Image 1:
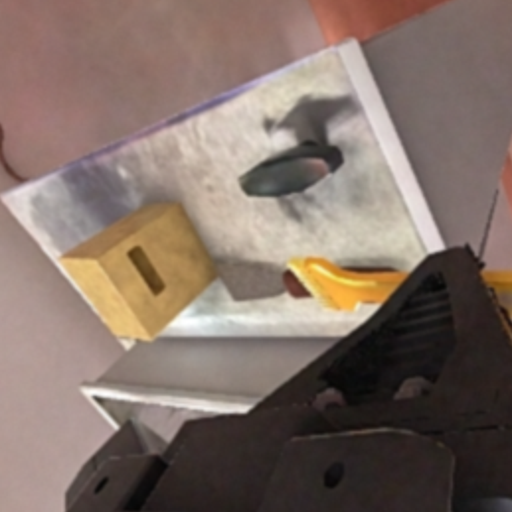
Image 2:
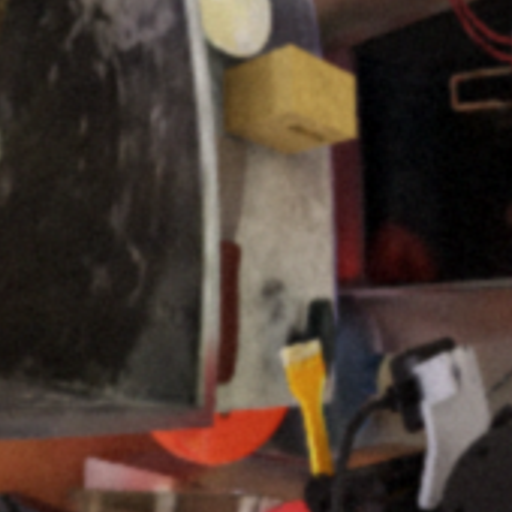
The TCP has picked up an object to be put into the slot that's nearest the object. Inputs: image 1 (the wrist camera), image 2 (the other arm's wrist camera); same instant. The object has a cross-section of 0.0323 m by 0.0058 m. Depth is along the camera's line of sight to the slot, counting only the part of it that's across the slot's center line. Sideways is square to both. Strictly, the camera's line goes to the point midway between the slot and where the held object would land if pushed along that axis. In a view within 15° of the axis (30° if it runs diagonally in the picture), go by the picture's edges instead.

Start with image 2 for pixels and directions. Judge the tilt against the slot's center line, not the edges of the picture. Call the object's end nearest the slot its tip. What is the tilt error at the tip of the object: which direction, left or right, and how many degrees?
Left, 21°
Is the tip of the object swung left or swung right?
It's swung left.
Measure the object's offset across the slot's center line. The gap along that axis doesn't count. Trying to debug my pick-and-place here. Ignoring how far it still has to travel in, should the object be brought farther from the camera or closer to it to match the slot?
Farther
